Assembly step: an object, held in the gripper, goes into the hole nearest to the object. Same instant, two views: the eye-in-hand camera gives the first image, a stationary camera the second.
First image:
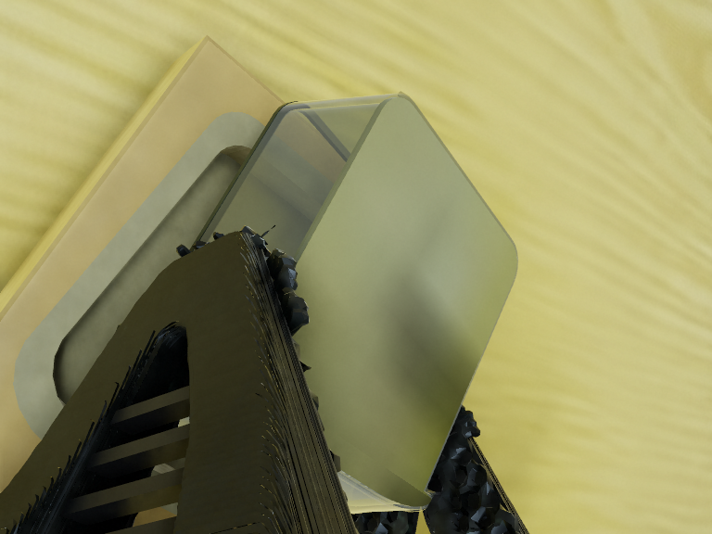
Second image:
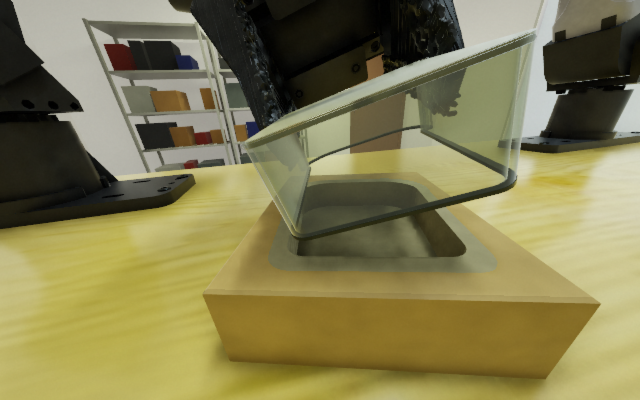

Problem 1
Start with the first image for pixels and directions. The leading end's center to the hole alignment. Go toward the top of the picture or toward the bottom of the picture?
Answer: down
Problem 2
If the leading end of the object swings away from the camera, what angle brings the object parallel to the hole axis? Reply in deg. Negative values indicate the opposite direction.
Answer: 18
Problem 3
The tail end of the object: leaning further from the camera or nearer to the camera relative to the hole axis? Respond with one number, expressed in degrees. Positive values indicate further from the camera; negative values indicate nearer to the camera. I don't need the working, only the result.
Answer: 18
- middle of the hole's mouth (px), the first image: [246, 333]
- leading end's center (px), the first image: [294, 311]
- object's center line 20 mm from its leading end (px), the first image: [378, 330]
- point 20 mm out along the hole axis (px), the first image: [286, 348]
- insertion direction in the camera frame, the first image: [-0.48, -0.05, 0.88]
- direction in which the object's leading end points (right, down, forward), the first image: [-0.72, -0.10, 0.69]
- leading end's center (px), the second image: [369, 166]
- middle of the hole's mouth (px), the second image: [361, 206]
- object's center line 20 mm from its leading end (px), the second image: [354, 104]
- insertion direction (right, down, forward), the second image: [0.06, 0.92, 0.40]
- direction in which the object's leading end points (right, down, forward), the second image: [0.34, 0.82, 0.46]
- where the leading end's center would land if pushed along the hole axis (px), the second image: [367, 213]
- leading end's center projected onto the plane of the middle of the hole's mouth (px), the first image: [258, 302]
